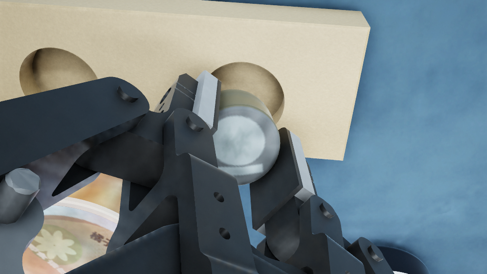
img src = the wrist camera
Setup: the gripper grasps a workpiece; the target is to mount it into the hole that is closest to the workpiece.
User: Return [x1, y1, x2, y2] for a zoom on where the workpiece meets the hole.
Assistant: [150, 0, 310, 160]
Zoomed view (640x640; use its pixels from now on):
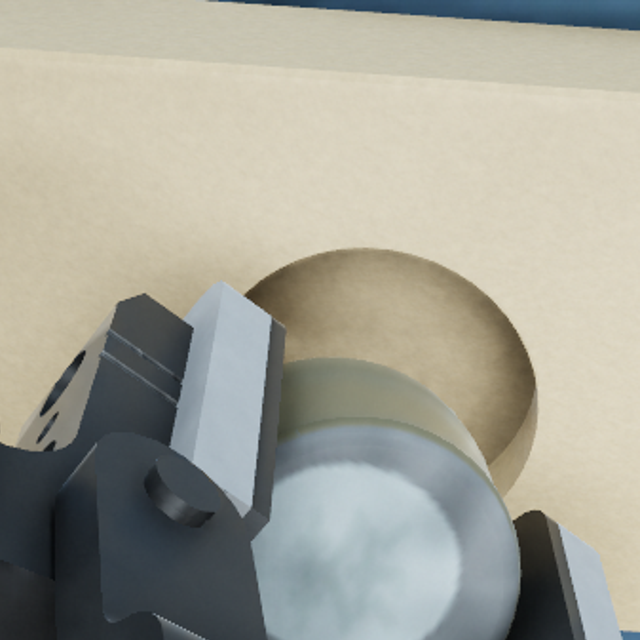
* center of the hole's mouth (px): (368, 408)
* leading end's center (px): (325, 518)
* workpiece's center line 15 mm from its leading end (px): (348, 579)
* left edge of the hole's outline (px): (202, 375)
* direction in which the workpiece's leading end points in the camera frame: [-0.16, -0.36, 0.92]
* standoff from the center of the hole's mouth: 22 mm
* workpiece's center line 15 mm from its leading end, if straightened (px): (306, 607)
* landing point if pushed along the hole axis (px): (346, 412)

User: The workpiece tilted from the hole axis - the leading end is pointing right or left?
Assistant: left

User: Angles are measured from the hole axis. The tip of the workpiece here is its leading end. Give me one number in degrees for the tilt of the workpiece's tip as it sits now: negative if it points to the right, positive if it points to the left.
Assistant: +11.6°

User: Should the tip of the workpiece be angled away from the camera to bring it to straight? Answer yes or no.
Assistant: no

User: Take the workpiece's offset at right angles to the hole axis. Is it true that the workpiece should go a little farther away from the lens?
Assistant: No
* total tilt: 16.9 degrees
